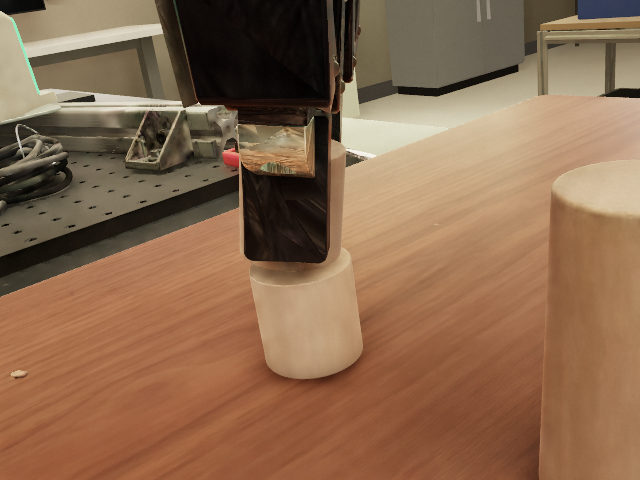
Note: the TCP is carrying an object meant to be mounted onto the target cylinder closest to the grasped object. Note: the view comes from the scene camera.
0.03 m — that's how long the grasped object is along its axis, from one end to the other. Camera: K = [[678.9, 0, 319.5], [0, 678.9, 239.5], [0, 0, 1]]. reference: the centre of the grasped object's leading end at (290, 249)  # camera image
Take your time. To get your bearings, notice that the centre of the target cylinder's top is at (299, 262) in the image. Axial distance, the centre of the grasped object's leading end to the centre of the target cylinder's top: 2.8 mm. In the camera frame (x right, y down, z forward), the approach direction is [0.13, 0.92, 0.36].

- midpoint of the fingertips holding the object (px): (296, 234)
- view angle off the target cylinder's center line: 67°
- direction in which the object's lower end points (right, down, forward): [-0.03, 0.92, 0.39]
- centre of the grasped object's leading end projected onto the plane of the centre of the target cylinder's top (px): (291, 258)
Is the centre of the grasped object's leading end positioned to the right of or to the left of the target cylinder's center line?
left
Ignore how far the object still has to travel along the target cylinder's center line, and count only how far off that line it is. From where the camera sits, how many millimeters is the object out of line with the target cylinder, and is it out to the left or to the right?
2 mm, to the left
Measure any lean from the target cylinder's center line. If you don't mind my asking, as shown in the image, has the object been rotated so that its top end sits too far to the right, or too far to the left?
Its top end sits 9° too far to the right.
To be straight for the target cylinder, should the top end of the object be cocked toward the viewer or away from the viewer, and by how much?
Away from the viewer, 2°
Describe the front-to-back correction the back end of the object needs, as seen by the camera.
Leaning away from the camera
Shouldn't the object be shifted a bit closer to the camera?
Yes
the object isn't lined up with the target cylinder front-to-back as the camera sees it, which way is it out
back, away from the camera
